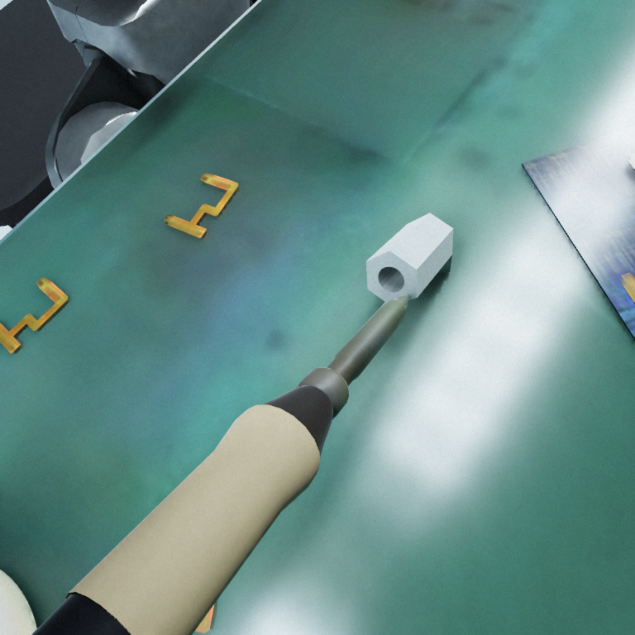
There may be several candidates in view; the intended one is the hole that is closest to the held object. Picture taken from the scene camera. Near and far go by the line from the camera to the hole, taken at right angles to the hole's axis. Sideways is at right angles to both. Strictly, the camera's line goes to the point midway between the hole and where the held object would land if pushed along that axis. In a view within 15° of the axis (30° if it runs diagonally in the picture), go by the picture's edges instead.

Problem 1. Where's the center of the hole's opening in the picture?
(391, 279)
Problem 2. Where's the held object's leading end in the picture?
(407, 296)
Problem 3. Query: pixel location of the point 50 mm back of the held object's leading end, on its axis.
(339, 374)
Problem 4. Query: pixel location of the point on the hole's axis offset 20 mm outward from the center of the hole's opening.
(364, 307)
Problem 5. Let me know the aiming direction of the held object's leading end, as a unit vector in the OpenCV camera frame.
[0.48, -0.43, 0.77]
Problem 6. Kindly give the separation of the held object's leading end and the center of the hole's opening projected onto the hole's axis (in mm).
2.6 mm
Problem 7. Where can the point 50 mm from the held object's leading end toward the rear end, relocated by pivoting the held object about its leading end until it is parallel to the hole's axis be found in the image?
(333, 383)
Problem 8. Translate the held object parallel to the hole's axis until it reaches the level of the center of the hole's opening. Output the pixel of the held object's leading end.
(409, 292)
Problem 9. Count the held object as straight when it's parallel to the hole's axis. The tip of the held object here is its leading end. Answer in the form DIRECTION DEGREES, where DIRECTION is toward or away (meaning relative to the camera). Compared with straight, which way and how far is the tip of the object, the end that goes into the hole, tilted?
away 5
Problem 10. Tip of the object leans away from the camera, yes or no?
Yes
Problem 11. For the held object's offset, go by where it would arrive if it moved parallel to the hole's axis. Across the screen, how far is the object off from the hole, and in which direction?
7.6 mm to the right
